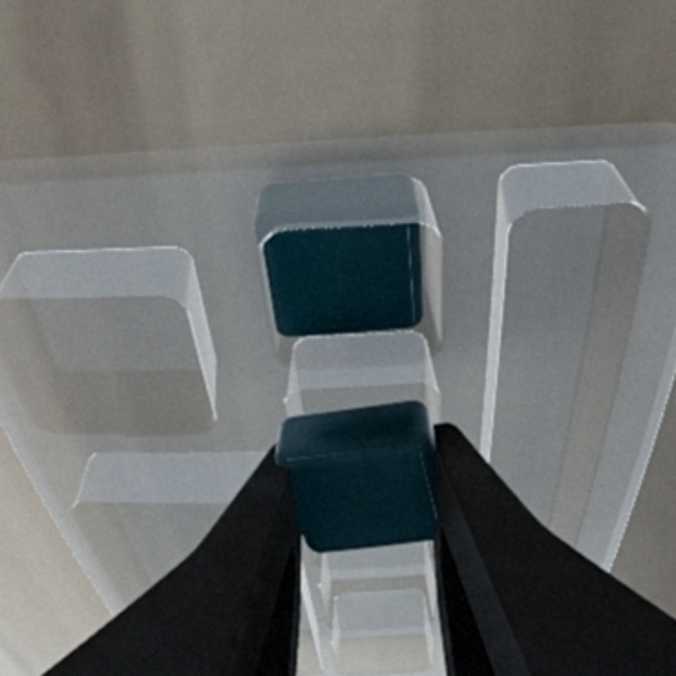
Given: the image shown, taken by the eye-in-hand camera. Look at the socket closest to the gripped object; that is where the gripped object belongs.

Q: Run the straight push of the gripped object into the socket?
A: No. Swing the gripped object's rear end 3° right and 10° away from the camera, pivoting on its leading end. Turn it 9° clockwise, as seen from its rear end. Shift the gripped object 2.7 mm away from the camera. Then push it straight in.
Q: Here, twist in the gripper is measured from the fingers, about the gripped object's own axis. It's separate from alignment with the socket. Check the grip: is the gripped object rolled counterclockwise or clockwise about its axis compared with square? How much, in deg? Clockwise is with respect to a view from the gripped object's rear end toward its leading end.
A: counterclockwise, 11°
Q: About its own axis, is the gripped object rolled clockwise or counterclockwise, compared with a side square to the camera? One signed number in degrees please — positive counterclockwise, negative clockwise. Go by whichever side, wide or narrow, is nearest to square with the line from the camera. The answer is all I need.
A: +12
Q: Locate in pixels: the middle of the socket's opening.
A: (365, 439)
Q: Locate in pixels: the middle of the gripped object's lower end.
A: (366, 455)
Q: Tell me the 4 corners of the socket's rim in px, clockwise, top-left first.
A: (281, 391), (441, 382), (438, 478), (298, 487)
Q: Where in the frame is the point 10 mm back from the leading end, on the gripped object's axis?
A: (364, 505)
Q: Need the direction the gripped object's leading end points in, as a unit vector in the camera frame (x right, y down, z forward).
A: [0.00, -0.37, 0.93]
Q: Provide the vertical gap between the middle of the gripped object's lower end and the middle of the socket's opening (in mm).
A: 5.1 mm
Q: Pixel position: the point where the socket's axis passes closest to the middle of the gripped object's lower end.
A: (366, 466)
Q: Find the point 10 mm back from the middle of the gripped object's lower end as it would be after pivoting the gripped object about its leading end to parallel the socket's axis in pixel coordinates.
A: (369, 513)
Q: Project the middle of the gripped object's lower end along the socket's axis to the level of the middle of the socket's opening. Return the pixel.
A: (364, 428)
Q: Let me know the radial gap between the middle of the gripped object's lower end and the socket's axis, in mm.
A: 2.7 mm
